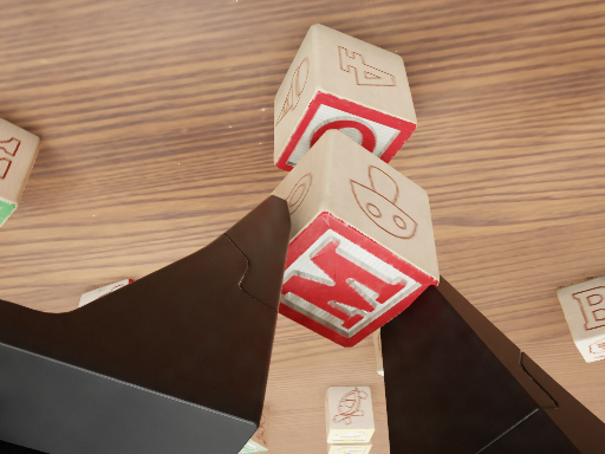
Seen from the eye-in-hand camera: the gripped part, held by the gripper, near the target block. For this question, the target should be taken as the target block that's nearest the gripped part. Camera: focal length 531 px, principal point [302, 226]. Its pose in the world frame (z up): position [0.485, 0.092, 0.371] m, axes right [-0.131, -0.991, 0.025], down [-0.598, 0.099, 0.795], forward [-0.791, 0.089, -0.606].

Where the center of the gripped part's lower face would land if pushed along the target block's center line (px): [337, 142]
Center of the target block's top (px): [343, 147]

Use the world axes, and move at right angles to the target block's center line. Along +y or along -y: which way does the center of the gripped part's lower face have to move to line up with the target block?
-y

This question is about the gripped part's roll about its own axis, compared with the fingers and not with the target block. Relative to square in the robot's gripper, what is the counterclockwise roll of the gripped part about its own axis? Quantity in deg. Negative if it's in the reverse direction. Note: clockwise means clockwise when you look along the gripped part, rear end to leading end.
-10
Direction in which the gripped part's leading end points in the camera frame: [0.09, -0.65, 0.75]

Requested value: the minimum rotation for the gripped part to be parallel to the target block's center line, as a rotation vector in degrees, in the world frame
[5, -12, 0]

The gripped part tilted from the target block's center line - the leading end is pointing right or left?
Right

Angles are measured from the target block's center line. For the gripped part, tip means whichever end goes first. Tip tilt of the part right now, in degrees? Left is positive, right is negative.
-5°

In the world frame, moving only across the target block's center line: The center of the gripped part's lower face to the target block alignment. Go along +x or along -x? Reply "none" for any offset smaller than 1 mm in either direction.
-x

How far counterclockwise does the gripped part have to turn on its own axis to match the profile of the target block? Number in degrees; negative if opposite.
11

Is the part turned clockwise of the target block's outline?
Yes.

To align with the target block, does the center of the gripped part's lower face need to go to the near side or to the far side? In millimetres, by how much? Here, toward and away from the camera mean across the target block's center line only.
2.1 mm to the far side
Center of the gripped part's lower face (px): [342, 199]
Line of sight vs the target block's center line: 45°
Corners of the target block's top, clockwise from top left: [317, 88], [421, 124], [364, 194], [271, 168]

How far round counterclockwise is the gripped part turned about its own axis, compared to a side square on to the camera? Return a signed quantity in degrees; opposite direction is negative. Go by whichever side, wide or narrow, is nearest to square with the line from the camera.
-36

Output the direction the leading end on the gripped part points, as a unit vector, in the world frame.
[-0.21, -0.09, -0.97]

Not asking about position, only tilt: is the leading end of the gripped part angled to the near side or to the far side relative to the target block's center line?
Far side

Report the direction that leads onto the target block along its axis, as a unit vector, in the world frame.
[0.00, 0.00, -1.00]
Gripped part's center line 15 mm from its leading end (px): [340, 239]
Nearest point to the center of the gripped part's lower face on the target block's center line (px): [349, 203]
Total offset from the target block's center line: 2.6 mm
